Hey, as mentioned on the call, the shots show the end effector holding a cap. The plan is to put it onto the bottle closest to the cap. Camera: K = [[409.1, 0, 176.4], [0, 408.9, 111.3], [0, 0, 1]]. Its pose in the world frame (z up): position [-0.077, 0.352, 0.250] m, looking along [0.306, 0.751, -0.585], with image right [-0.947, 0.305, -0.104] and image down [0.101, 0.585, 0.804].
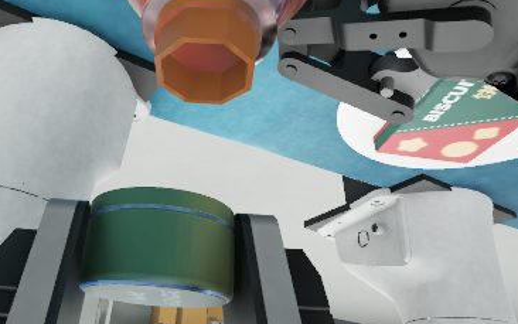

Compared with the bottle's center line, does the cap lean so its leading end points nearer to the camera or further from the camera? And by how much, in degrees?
4.3 degrees nearer

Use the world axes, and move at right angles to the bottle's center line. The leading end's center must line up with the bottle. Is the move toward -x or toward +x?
-x

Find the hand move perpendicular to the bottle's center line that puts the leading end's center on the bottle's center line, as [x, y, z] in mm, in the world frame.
[-8.4, -7.3, 0.0]

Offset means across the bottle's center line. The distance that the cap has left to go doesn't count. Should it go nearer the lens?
Yes

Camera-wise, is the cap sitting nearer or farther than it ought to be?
farther

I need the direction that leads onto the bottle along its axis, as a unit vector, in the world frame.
[0.00, 0.00, -1.00]

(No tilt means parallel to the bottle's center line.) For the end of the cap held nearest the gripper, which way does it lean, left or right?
right

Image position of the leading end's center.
(162, 212)

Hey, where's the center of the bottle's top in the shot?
(203, 74)

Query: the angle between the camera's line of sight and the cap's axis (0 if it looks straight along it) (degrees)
72.5

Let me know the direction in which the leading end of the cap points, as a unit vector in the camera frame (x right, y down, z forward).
[0.08, -0.85, 0.52]

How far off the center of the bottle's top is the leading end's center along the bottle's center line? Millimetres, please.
29 mm

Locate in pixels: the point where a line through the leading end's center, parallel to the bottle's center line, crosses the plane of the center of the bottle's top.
(177, 98)

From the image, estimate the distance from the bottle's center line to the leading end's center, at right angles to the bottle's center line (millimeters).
11
